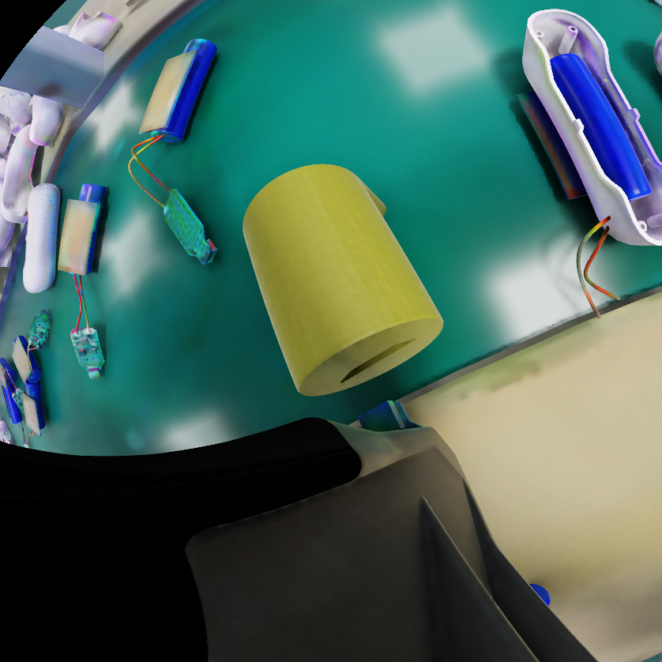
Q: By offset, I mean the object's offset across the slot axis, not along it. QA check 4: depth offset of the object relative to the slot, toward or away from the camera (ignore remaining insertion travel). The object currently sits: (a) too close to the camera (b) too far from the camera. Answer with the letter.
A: b
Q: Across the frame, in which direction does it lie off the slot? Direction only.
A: left
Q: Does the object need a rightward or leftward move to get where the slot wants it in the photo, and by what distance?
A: Rightward, 4.4 mm
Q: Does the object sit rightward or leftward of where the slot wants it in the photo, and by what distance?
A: Leftward, 4.4 mm
